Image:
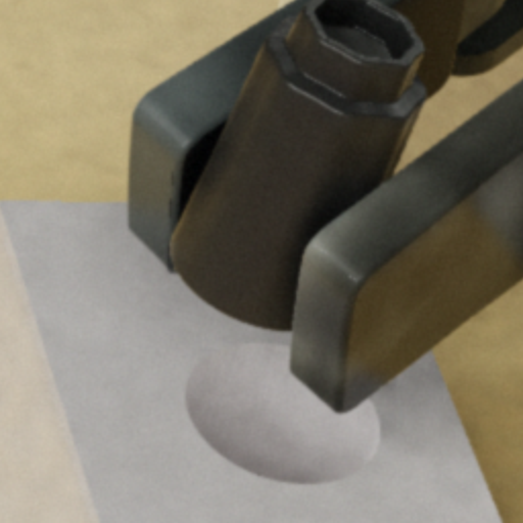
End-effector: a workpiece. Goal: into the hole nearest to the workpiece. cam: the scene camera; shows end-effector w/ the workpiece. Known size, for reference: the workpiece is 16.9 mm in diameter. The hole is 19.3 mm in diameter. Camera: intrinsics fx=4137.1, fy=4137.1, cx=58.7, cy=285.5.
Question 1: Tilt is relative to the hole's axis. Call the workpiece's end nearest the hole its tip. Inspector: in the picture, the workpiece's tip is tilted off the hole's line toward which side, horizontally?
Left
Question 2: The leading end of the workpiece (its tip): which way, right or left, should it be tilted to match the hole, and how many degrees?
Right, 5°
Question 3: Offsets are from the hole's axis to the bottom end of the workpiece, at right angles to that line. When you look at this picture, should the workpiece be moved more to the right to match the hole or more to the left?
right
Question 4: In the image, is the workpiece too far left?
Yes
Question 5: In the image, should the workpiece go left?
No
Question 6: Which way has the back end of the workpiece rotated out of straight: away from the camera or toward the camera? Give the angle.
Away from the camera, 6°
